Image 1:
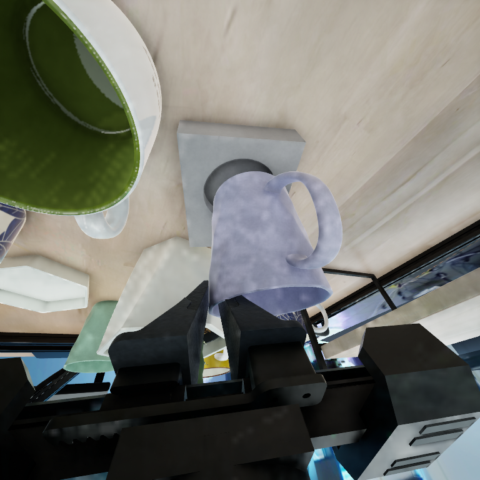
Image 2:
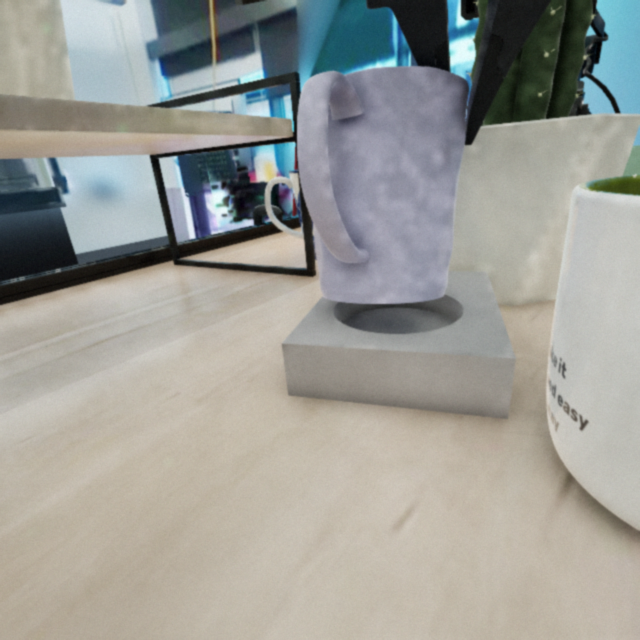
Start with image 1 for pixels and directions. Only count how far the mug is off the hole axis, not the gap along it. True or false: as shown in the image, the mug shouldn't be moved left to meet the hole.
False
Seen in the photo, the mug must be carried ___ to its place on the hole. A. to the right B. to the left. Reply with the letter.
B
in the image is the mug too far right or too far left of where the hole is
too far right
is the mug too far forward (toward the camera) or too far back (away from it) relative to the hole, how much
too far back, 3 mm
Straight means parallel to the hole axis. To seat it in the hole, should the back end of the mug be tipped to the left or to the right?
right
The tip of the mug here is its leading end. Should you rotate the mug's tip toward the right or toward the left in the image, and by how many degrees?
Toward the left, 2.7°
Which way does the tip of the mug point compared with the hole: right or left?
Right
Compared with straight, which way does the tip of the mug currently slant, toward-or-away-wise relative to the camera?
Toward the camera
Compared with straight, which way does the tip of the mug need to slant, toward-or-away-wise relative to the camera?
Away from the camera
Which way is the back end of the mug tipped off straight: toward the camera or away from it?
The back end is tipped away from the camera.
